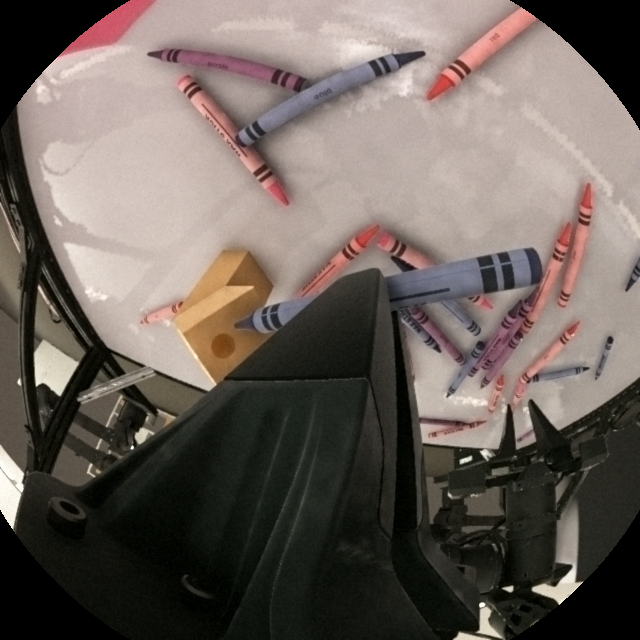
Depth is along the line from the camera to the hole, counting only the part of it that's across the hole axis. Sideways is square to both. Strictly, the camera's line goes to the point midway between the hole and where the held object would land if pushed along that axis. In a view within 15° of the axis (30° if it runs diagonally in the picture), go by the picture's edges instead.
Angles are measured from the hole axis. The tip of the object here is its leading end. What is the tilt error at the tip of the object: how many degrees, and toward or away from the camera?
8° toward the camera
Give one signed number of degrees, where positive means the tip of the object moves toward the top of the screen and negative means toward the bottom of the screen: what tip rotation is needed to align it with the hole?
22
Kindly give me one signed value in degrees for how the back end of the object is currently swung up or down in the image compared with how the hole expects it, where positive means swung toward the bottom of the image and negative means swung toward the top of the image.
-22°
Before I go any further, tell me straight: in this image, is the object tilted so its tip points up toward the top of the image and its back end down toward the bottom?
No
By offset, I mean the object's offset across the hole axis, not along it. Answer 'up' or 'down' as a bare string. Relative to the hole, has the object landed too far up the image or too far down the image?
up
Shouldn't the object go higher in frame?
No
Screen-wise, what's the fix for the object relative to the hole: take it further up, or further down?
Take it further down on the screen.
